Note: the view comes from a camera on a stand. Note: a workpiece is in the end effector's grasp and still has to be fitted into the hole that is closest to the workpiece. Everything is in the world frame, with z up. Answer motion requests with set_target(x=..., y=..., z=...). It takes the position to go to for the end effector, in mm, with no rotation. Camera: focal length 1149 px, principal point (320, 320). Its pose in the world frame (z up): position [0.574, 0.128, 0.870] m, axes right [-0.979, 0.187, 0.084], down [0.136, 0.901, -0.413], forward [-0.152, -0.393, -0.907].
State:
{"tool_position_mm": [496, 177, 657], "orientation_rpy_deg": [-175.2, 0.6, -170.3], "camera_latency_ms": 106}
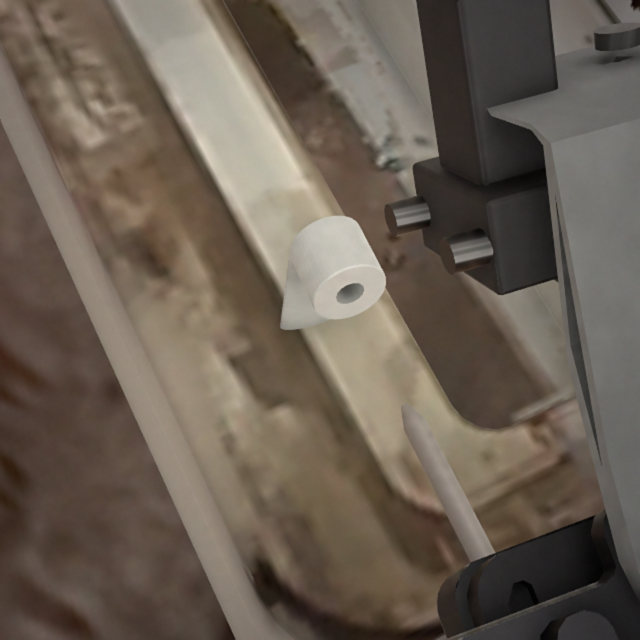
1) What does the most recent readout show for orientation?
[-175.2, 0.6, -170.3]

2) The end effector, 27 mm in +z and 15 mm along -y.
set_target(x=496, y=162, z=684)
